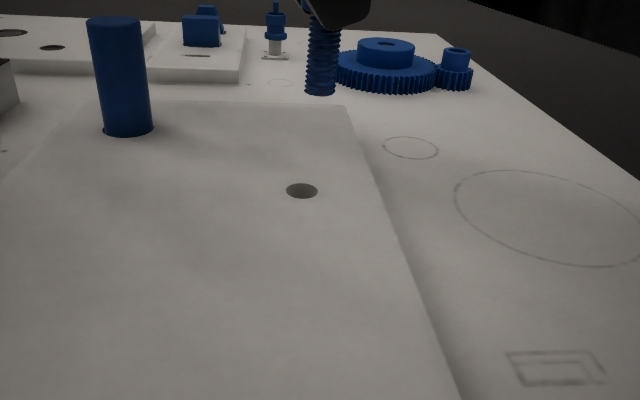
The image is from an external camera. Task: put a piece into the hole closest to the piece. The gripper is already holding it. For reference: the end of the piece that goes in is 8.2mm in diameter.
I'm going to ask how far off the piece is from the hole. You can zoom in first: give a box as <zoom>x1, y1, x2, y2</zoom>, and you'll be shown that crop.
<zoom>160, 0, 450, 290</zoom>
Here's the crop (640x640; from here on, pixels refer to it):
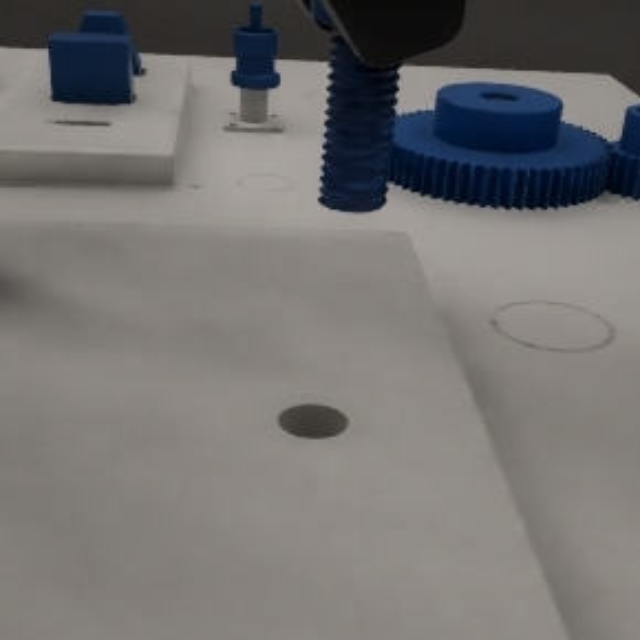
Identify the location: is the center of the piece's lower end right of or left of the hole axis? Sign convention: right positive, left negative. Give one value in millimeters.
+3.4
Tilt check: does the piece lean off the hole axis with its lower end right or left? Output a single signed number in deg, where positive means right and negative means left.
-2
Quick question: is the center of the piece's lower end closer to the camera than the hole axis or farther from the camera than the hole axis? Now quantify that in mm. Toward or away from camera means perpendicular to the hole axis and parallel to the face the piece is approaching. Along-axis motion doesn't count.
2.9 mm farther
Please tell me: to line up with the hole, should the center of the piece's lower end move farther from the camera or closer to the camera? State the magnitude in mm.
2.9 mm closer
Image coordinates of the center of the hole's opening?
[313, 420]
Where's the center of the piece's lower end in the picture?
[352, 202]
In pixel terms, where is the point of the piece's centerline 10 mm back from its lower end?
[359, 117]
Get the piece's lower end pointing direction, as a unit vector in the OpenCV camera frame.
[-0.09, 0.86, 0.50]
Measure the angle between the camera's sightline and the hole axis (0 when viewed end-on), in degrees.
61
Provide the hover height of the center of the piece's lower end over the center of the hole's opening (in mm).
28.2
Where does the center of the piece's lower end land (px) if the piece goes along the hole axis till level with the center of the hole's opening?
[339, 411]
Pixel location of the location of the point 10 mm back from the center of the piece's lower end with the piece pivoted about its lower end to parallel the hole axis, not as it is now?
[357, 117]
